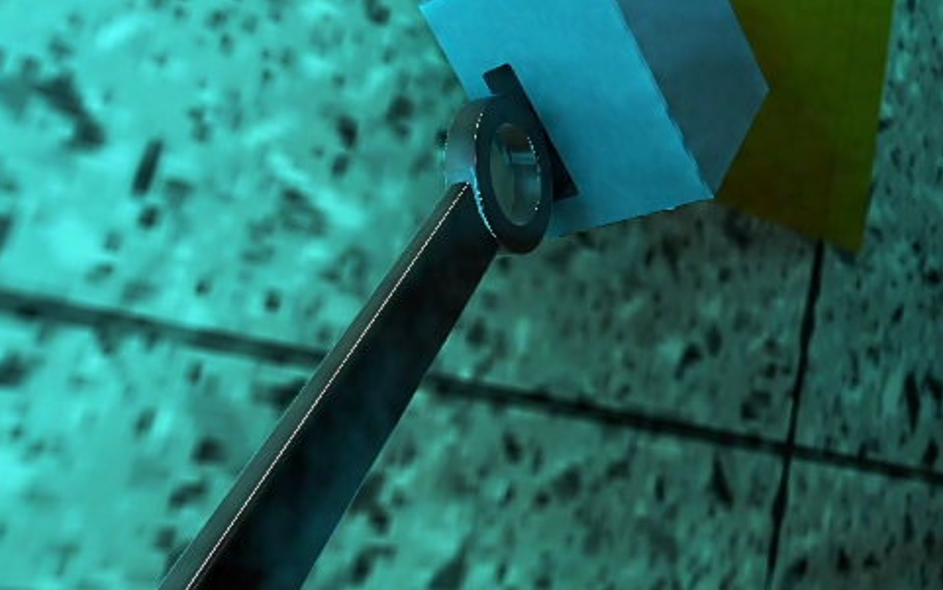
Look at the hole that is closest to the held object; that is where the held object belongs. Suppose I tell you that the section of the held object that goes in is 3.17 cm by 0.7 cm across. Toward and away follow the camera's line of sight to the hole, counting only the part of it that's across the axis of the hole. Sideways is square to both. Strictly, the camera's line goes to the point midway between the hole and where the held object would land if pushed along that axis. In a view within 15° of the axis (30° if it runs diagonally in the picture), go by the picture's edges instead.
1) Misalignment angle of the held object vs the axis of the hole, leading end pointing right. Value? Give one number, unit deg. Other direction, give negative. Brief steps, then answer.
Leading end at x=529, y=135
50 mm back along its center line: x=429, y=288
If it were straight, that would be at x=399, y=268
The difference has a component of 35.3 px right
At about 6.06 px/mm, that's 35.3 / 6.06 = 5.8 mm
Its tail end leans asin(5.8 / 50) = 7° that way, so its leading end points left
=> -7

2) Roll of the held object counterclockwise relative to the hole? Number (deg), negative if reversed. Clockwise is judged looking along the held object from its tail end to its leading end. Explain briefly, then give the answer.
Across its leading end, its midline runs from x=518, y=107 to x=539, y=161
Matched to the hole, that would run from x=512, y=108 to x=545, y=160
So it's rolled about 11° clockwise
=> -11
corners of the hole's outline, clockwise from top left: x=481, y=74, x=509, y=62, x=580, y=194, x=551, y=202
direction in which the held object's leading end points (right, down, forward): [0.33, -0.52, 0.79]
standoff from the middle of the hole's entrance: 1.0 mm
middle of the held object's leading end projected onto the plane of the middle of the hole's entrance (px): x=531, y=132
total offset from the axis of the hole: 0.5 mm
